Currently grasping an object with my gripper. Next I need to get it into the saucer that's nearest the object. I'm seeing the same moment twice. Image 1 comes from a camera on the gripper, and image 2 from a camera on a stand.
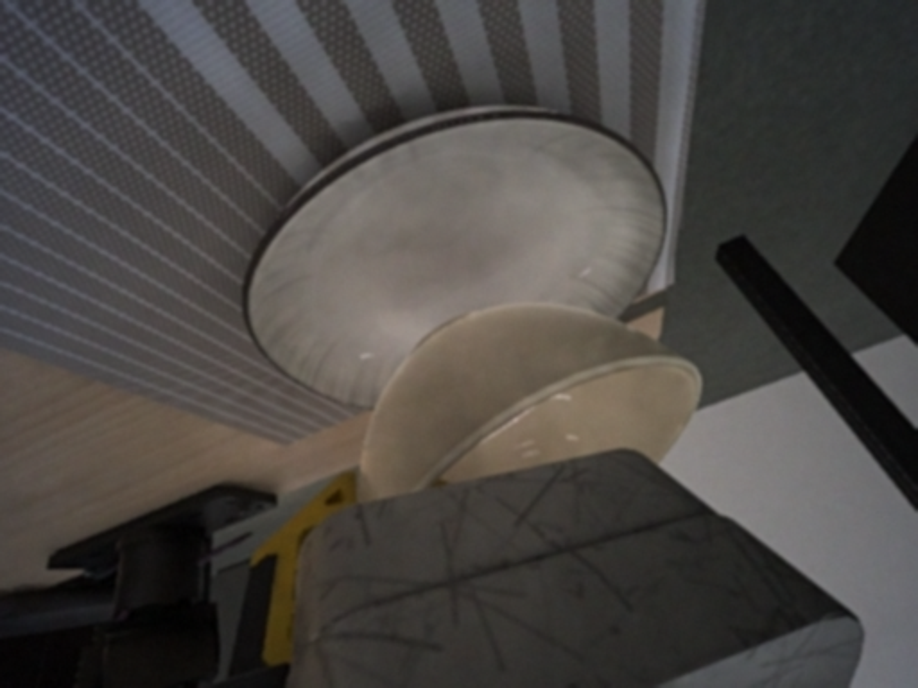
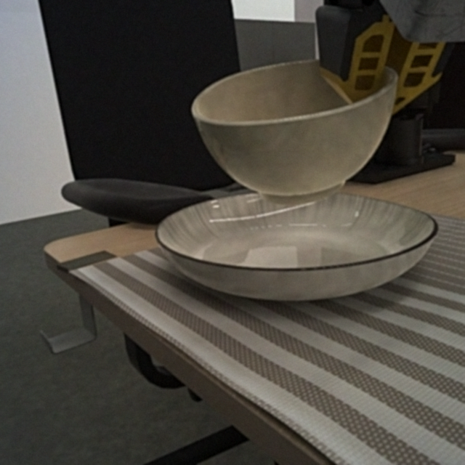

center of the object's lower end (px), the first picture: (461, 363)
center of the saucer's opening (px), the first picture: (468, 312)
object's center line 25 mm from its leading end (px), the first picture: (490, 405)
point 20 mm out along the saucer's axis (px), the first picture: (480, 348)
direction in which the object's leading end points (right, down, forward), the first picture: [-0.44, -0.62, 0.65]
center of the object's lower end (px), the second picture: (300, 185)
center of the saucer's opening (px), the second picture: (291, 221)
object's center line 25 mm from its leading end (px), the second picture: (296, 150)
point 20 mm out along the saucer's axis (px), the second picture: (290, 192)
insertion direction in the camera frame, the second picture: [0.06, 0.96, 0.29]
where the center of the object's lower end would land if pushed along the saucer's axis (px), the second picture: (301, 218)
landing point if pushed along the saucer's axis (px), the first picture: (448, 320)
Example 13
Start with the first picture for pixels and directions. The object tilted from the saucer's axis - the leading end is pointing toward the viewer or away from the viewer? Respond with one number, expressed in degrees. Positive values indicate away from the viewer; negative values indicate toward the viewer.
9.7
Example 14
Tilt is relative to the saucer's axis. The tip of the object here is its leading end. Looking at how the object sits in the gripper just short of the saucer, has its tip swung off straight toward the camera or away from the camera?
Its tip has swung 9.7° away from the camera.
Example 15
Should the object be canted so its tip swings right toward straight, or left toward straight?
Right
